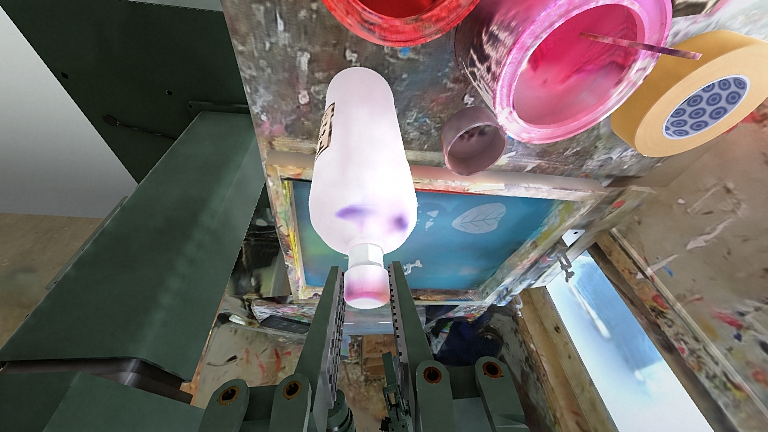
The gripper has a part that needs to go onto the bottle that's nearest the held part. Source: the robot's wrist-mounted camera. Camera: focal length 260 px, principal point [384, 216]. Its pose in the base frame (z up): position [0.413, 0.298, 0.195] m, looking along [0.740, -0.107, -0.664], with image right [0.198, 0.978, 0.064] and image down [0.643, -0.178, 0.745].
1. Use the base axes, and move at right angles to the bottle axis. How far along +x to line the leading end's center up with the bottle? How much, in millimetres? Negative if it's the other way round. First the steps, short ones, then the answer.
Move right ≈ -0.2 mm, along [0.24, 0.97, 0.00]
Move to the far side ≈ 1.6 mm, along [0.97, -0.24, 0.00]
x: -0.2 × 0.24 + 1.6 × 0.97 = 1.5 mm
=> +1.5
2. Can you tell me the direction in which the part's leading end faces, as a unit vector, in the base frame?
[0.00, -0.01, -1.00]
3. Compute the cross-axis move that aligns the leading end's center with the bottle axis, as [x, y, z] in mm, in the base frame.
[1.5, -0.6, 0.0]
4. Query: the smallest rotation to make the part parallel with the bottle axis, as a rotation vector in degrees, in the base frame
[1, 0, 0]
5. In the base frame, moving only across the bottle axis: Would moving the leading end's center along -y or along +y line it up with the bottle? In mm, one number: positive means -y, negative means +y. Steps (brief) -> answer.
Move right ≈ -0.2 mm, along [0.24, 0.97, 0.00]
Move to the far side ≈ 1.6 mm, along [0.97, -0.24, 0.00]
y: -0.2 × 0.97 + 1.6 × -0.24 = -0.6 mm
=> +0.6
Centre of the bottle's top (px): [366, 269]
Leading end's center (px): [366, 276]
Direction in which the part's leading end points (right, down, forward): [-0.08, -0.74, 0.66]
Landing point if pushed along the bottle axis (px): [366, 268]
